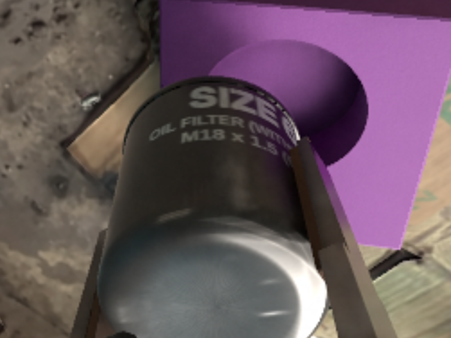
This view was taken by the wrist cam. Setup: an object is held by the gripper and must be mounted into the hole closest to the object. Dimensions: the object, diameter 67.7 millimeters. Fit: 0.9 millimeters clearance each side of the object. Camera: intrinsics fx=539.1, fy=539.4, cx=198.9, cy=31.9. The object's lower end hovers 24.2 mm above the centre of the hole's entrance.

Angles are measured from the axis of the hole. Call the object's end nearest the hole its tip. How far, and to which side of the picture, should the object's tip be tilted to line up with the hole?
8° to the right
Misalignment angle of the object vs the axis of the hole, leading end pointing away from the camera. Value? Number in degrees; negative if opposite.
3
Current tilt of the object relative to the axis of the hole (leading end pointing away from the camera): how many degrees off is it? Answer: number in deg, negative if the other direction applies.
3
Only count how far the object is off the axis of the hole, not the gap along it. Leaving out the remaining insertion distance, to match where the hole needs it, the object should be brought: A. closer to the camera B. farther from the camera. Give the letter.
A
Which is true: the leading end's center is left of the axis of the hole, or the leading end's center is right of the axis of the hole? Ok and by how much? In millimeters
Left, 26.4 mm
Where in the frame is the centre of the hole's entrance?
[281, 112]
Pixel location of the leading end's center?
[211, 149]
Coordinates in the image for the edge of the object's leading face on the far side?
[207, 214]
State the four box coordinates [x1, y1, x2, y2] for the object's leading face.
[125, 74, 298, 214]
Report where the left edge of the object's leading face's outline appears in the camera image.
[124, 145]
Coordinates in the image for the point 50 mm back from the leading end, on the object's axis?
[213, 252]
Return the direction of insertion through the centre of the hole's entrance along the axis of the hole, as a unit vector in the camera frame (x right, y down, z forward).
[0.14, -0.47, 0.87]
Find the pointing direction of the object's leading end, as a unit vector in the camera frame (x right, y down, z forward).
[0.01, -0.43, 0.90]
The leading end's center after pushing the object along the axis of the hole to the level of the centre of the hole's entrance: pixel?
[218, 111]
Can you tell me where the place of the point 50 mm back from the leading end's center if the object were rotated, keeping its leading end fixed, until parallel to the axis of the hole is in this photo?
[191, 257]
